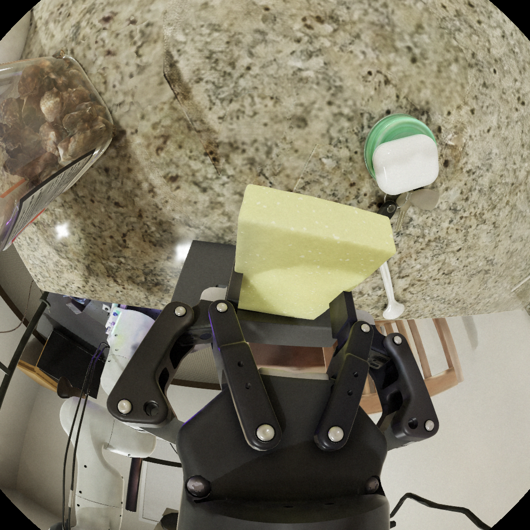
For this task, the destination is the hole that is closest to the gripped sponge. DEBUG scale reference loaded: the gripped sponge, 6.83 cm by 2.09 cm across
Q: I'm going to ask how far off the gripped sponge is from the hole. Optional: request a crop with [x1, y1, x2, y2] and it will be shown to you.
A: [150, 190, 400, 440]
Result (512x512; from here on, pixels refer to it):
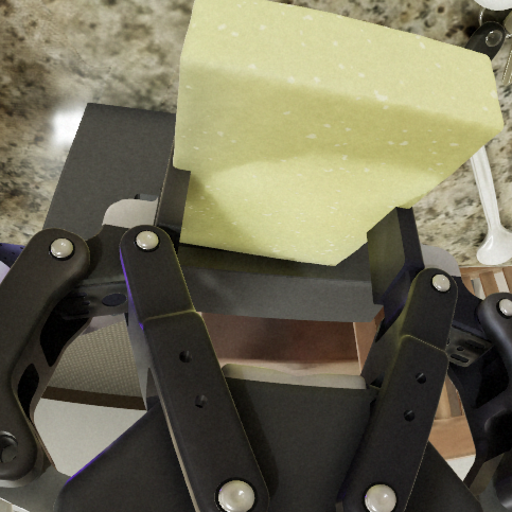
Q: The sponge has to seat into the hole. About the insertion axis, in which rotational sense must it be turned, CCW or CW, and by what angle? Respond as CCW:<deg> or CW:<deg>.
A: CCW:4
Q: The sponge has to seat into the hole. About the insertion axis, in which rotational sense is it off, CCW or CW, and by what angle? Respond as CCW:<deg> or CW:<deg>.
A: CW:4
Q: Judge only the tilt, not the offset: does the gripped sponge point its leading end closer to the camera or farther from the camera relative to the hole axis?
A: farther
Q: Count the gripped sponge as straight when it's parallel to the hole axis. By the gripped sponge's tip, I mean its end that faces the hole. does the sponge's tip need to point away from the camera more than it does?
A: no
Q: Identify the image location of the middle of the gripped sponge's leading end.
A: (256, 231)
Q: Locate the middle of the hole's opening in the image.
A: (219, 226)
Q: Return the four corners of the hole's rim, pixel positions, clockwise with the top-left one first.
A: (135, 192), (302, 212), (307, 259), (126, 239)
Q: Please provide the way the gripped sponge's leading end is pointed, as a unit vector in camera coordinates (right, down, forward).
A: [-0.14, 0.45, 0.88]
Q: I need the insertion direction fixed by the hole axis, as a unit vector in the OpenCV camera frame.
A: [-0.17, 0.73, 0.66]
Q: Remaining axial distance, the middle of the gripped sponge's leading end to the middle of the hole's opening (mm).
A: 4.1 mm
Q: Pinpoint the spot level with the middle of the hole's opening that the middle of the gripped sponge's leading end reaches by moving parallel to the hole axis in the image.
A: (254, 237)
